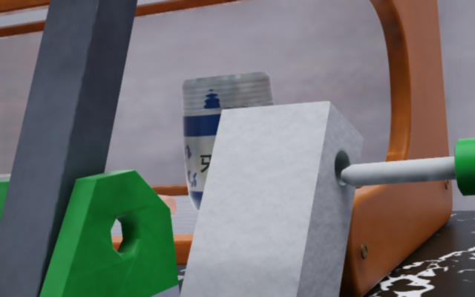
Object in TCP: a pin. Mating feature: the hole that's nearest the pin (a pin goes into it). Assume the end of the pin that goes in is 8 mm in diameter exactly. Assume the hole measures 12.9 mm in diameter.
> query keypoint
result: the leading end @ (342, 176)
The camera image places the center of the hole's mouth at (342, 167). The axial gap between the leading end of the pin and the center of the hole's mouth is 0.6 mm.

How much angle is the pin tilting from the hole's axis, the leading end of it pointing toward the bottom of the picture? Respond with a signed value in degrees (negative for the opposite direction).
+3
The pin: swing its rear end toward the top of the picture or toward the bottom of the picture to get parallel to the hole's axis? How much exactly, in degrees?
3° down
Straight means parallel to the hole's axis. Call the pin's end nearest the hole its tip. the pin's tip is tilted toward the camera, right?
yes
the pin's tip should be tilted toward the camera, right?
no
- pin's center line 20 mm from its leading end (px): (396, 172)
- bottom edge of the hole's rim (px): (343, 185)
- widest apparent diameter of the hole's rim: 35 px
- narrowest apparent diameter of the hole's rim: 16 px
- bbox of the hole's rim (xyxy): [334, 150, 350, 185]
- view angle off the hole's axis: 64°
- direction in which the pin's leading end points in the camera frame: [-0.90, 0.09, 0.44]
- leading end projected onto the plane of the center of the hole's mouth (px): (341, 176)
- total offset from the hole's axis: 3 mm
